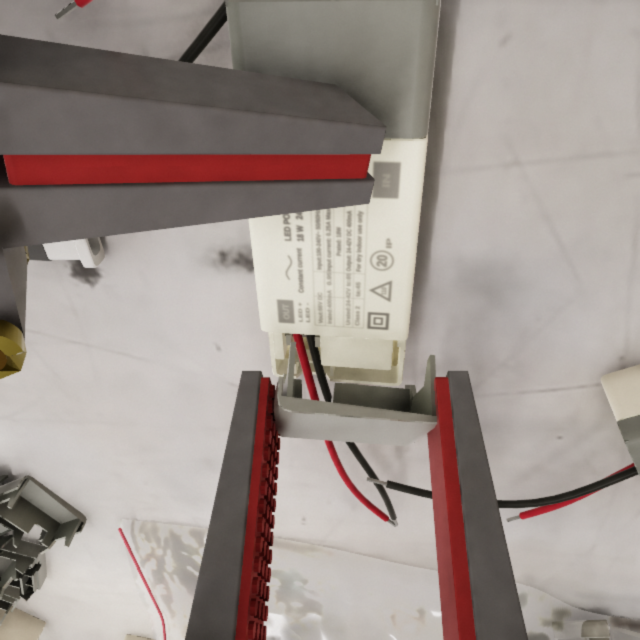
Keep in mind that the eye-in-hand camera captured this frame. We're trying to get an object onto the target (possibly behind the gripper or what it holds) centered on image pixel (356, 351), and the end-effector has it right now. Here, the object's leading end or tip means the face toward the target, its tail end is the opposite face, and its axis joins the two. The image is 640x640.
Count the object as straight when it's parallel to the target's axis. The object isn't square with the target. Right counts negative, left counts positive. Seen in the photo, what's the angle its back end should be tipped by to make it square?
6°
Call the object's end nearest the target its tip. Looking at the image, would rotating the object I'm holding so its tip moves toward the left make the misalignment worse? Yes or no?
Yes
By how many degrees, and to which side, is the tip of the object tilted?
6° to the left
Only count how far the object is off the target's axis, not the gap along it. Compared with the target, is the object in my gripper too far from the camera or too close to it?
It's too close to the camera.
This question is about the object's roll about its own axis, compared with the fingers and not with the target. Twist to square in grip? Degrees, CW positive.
-12°
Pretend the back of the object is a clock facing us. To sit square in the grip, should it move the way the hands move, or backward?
It should move backward, 12°.
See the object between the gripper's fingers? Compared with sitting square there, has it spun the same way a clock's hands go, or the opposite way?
It has spun the same way as a clock's hands, by 12°.
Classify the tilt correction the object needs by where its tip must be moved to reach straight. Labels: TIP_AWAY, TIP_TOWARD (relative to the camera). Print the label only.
TIP_AWAY
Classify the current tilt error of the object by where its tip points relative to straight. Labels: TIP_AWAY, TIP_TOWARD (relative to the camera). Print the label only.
TIP_TOWARD
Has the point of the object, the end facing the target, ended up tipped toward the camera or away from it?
Toward the camera
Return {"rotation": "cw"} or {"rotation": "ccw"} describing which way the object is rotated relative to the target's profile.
{"rotation": "cw"}
